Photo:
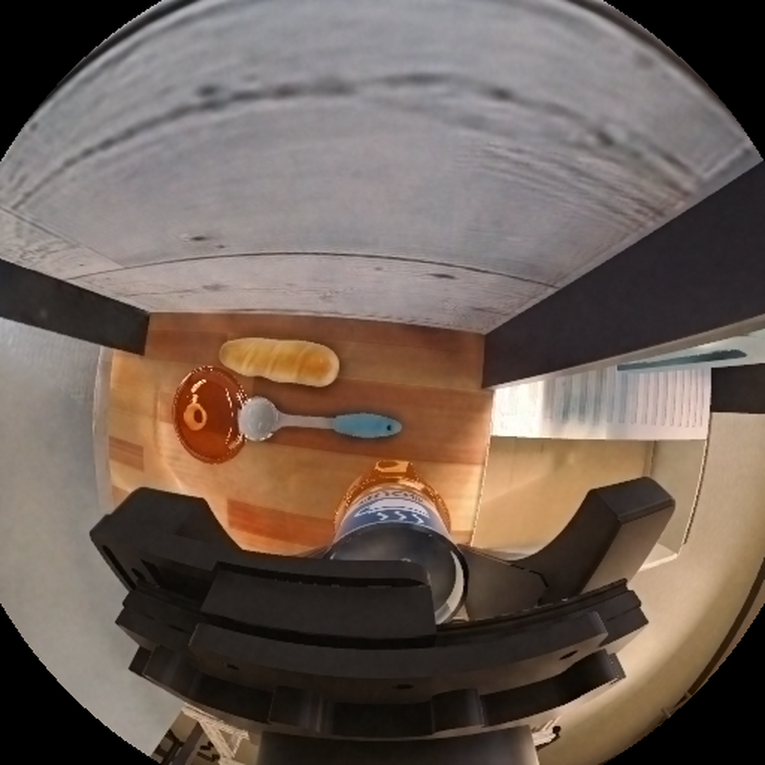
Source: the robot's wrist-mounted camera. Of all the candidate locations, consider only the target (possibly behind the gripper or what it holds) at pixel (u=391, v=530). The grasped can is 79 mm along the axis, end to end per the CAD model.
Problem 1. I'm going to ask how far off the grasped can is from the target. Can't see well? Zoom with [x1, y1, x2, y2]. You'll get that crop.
[290, 420, 510, 640]
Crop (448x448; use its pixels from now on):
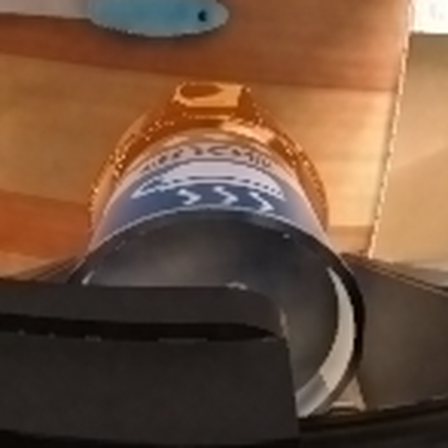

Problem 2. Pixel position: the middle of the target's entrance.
(207, 226)

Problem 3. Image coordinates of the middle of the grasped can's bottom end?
(208, 220)

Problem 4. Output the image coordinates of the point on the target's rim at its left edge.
(92, 226)

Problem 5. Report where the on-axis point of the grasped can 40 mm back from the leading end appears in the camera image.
(209, 272)

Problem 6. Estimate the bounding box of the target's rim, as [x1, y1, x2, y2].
[92, 118, 322, 317]

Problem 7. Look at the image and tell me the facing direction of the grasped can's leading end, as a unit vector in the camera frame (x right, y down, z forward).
[0.02, 0.11, 0.99]

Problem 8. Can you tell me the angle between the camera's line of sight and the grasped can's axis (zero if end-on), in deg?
21 degrees

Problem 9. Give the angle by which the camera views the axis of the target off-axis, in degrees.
26 degrees

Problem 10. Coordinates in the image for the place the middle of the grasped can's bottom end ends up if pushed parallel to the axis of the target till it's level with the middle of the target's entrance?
(208, 210)

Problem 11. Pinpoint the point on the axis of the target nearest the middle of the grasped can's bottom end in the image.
(208, 236)

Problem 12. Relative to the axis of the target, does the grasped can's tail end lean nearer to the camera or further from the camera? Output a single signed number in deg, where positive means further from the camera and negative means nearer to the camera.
-4

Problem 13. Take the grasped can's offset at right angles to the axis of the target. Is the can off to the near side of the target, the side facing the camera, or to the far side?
near

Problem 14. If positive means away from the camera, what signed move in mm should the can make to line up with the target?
+6.2 mm
